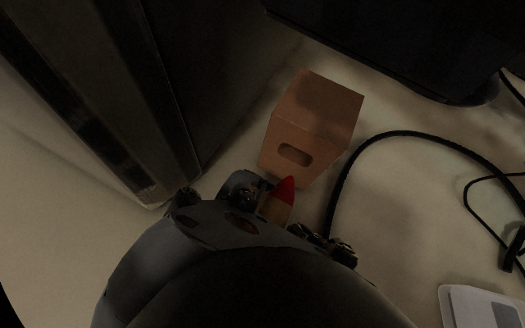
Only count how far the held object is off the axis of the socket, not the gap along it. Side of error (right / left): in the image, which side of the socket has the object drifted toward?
Right
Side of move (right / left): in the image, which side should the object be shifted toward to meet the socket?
Left
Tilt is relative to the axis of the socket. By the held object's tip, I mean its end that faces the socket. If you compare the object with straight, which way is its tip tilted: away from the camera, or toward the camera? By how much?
Toward the camera, 6 degrees
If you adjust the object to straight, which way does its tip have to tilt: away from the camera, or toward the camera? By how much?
Away from the camera, 6 degrees
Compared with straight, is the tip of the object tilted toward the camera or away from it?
The tip is tilted 6° toward the camera.
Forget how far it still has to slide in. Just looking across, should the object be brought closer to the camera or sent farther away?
closer
